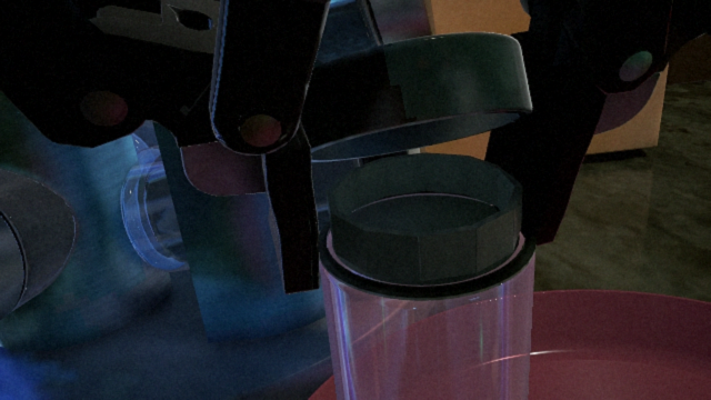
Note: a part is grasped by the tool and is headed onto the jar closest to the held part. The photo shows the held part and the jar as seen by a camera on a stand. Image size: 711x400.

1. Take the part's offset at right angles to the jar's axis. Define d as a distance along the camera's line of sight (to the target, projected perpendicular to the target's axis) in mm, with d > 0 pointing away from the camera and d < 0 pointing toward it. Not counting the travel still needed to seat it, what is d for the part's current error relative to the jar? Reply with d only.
-1.2
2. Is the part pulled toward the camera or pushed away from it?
pulled
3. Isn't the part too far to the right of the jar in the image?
No
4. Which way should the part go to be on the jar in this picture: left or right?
right
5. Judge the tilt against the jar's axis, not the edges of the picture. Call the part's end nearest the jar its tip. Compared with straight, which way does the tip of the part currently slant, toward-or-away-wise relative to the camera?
Toward the camera
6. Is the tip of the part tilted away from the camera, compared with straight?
No
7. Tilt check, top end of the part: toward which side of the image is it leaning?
Left
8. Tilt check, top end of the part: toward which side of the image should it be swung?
Right
